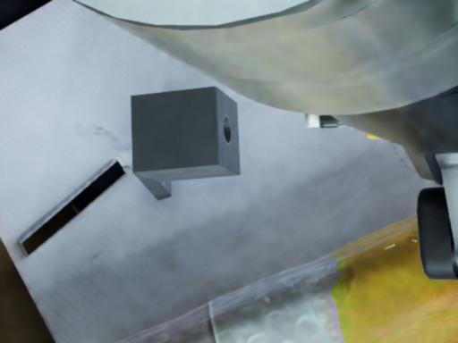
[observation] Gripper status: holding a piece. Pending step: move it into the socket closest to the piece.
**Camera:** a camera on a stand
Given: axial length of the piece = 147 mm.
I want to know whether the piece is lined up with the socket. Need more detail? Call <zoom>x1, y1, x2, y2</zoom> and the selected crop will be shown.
<zoom>180, 40, 350, 210</zoom>
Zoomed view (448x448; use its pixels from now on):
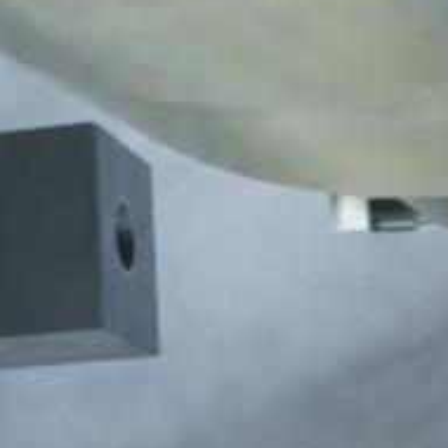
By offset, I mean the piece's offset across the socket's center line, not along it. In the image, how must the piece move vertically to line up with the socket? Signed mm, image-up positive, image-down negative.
-1.2 mm
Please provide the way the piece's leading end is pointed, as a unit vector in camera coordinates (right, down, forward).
[-0.98, 0.02, 0.18]
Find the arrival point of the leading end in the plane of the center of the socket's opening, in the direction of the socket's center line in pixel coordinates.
[115, 229]
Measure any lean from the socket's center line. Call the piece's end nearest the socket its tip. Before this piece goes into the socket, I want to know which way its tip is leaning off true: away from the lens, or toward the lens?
Toward the lens
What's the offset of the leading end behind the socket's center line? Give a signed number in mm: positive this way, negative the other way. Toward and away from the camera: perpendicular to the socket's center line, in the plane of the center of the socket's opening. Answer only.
-4.9
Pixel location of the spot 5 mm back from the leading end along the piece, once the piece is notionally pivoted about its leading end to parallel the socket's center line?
[366, 204]
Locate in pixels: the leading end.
[331, 207]
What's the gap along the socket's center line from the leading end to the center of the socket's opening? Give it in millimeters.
31.5 mm
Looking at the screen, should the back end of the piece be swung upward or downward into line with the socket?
upward
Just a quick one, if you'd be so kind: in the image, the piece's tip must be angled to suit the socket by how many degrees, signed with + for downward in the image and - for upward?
+4.2°
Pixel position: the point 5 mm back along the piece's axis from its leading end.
[367, 206]
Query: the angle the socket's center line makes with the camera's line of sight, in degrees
74.5
